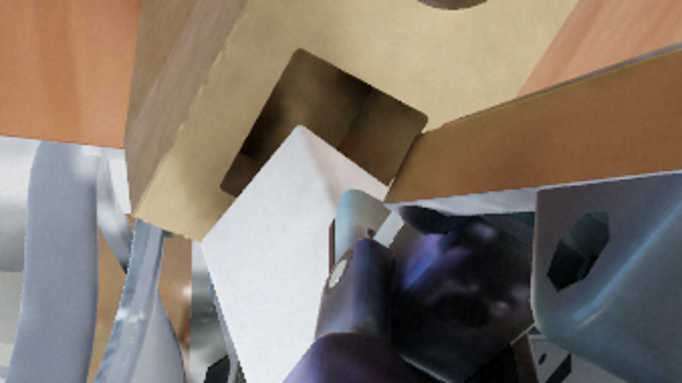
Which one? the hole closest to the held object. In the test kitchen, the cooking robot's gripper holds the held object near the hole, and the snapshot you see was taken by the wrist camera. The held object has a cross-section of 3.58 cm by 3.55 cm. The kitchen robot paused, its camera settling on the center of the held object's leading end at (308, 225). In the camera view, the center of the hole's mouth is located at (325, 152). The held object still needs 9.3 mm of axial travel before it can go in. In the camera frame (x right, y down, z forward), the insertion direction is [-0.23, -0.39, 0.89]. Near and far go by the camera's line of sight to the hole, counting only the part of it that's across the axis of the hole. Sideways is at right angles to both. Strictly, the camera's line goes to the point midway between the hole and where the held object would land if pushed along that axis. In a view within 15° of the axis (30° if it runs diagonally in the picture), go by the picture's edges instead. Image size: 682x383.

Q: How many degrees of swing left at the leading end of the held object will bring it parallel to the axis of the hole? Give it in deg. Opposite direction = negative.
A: 3.5
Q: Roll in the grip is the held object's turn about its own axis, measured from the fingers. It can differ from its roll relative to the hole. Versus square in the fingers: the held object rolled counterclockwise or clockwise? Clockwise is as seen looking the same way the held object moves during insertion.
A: clockwise
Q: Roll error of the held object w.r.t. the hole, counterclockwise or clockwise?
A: clockwise
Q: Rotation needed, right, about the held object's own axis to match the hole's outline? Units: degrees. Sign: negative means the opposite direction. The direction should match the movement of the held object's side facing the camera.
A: -9.2
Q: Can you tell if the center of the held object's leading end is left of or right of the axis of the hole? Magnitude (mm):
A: 11.9 mm left
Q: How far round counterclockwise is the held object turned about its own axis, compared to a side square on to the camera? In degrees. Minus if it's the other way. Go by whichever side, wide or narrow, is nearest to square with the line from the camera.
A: 31.0
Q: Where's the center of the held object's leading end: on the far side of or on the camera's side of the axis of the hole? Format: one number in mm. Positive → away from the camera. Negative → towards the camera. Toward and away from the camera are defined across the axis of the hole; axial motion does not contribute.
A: 8.6
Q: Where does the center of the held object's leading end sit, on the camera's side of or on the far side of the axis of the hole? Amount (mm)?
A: 8.6 mm to the far side
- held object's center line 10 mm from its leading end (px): (317, 247)
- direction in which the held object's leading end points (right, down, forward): [-0.18, -0.42, 0.89]
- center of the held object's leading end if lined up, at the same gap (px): (336, 168)
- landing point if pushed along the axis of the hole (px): (299, 207)
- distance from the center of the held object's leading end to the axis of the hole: 14.7 mm
